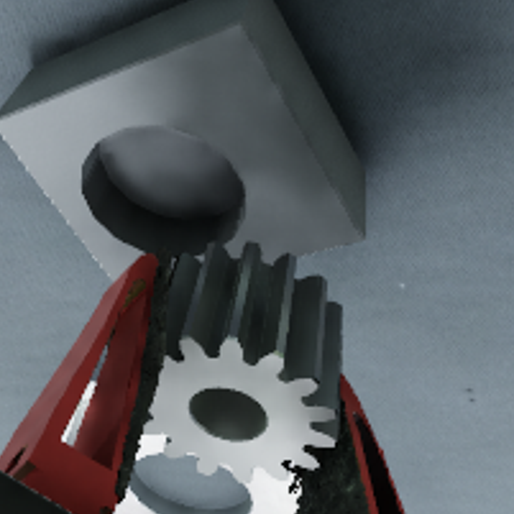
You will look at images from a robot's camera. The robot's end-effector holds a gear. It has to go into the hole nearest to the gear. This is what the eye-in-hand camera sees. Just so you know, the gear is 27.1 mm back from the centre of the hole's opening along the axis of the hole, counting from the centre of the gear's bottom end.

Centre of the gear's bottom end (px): (247, 312)
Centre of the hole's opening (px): (162, 195)
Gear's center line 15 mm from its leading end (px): (236, 369)
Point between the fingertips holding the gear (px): (247, 322)
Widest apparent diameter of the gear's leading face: 191 px
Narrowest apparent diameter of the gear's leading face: 133 px
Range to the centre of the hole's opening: 18.7 cm
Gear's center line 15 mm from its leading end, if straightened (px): (237, 371)
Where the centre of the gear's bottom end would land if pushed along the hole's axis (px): (262, 227)
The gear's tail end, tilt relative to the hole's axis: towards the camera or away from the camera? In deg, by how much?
1° towards
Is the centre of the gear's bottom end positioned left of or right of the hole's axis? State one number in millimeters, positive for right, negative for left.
26.8
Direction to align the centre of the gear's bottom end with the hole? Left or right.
Left
